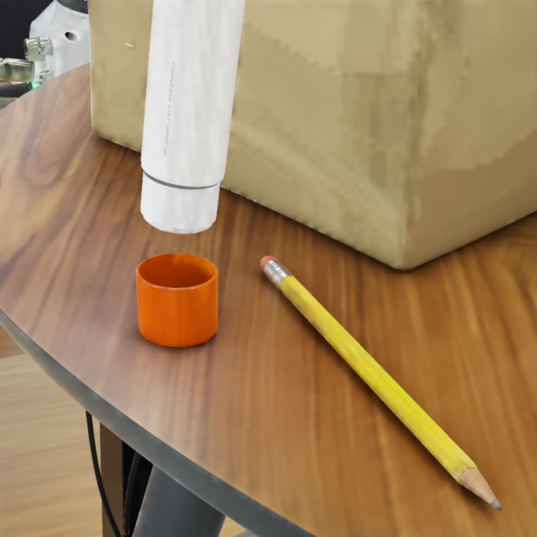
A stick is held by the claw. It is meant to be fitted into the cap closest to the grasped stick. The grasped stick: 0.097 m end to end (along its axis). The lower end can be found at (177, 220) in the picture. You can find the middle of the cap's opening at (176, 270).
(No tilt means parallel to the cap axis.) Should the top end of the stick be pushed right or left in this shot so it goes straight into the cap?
Left.

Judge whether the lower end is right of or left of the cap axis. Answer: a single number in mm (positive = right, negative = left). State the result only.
0.5

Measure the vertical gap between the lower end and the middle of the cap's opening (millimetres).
19.6 mm

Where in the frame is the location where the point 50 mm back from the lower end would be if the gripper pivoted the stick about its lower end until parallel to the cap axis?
(175, 72)

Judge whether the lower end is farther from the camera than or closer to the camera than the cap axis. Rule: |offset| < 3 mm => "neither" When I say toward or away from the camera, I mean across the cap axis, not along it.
neither

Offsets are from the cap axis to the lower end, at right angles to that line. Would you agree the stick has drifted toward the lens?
Yes

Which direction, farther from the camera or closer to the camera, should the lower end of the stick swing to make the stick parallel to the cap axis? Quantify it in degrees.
Farther, 1 degree

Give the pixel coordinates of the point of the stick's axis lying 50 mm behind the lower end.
(194, 72)
